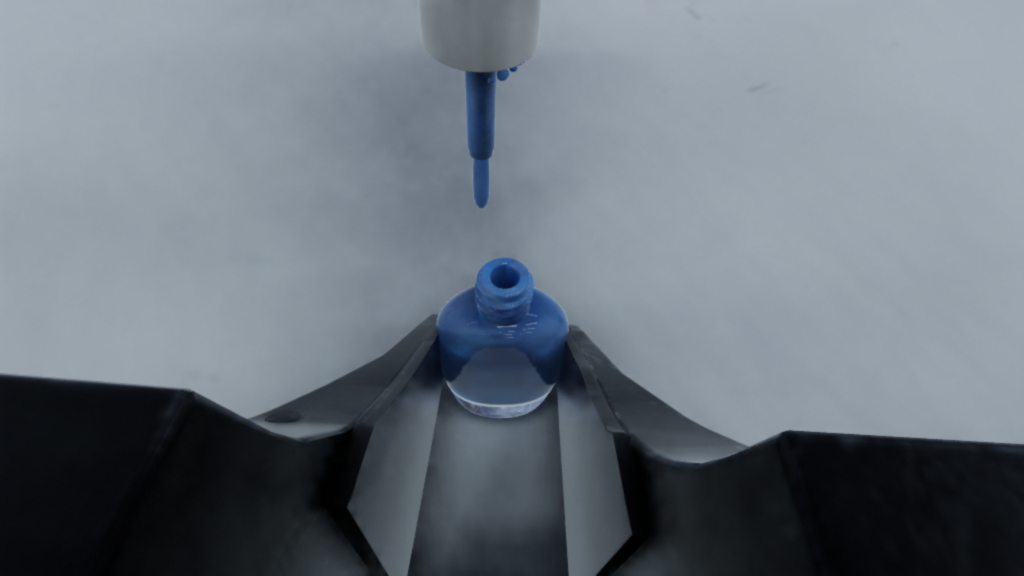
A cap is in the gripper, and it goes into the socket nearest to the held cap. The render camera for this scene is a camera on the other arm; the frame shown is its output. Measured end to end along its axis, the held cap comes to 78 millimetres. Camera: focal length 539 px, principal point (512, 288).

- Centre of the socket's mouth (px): (504, 276)
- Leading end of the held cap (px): (481, 205)
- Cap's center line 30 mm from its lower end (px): (480, 65)
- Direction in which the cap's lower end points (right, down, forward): [-0.04, 0.57, 0.82]
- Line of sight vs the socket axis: 37°

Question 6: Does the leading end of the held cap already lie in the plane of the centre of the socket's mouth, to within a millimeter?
No
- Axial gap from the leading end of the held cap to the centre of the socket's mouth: 16.1 mm
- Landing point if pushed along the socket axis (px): (481, 258)

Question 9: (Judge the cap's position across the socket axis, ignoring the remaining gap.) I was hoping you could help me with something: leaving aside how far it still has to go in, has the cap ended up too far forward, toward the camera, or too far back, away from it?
back

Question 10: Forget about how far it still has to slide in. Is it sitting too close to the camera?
No

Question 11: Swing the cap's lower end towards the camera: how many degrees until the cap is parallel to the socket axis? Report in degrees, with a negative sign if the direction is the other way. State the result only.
1

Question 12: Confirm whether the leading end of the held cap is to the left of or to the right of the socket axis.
Left

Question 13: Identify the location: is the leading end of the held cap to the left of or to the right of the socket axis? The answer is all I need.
Left
